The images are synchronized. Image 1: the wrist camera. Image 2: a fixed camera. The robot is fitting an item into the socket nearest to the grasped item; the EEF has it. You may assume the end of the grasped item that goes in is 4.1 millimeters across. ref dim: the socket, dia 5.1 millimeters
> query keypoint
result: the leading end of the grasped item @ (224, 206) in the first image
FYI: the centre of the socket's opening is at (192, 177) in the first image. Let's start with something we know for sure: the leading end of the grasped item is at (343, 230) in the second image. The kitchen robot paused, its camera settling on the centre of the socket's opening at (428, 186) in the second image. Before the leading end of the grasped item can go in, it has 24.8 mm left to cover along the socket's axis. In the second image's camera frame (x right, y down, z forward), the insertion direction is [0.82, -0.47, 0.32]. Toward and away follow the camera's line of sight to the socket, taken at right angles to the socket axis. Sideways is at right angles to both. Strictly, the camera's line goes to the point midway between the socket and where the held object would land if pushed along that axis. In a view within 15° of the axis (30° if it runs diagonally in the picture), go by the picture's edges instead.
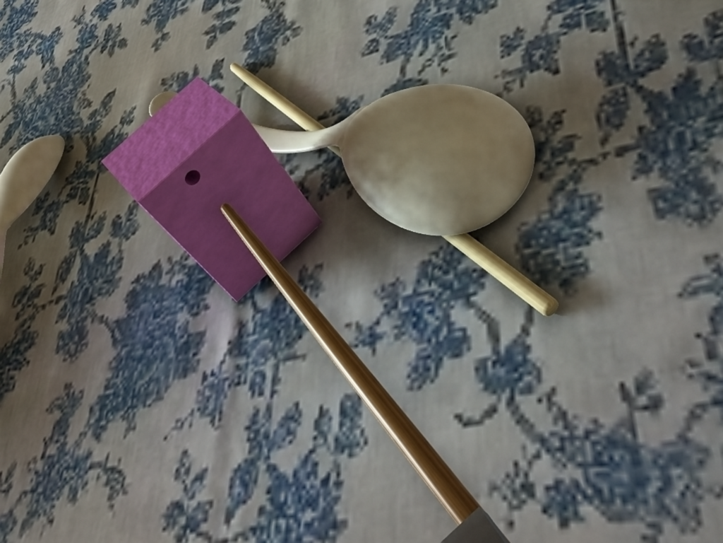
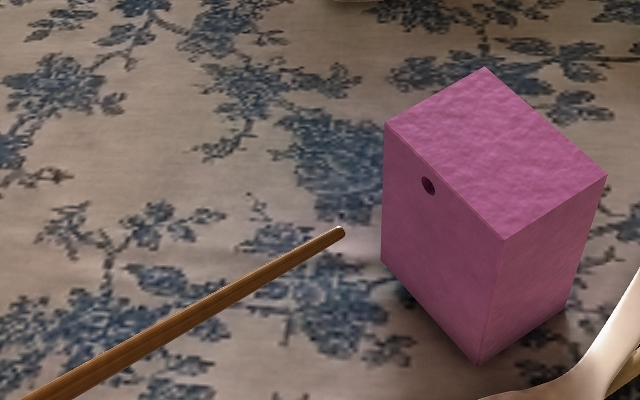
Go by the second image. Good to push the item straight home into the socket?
Not yet. Tilt the item's rear end 8 deg toward the camera, pivoting on its leading end. Move the item 1 mm down in the image and 3 mm away from the camera. Then guide it straight in.
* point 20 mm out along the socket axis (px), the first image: (221, 205)
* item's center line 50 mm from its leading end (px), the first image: (312, 317)
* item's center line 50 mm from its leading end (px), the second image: (144, 343)
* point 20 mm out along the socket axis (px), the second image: (359, 227)
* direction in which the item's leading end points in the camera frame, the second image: [0.86, -0.48, 0.19]
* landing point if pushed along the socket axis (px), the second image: (429, 178)
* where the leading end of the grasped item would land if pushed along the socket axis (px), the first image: (187, 171)
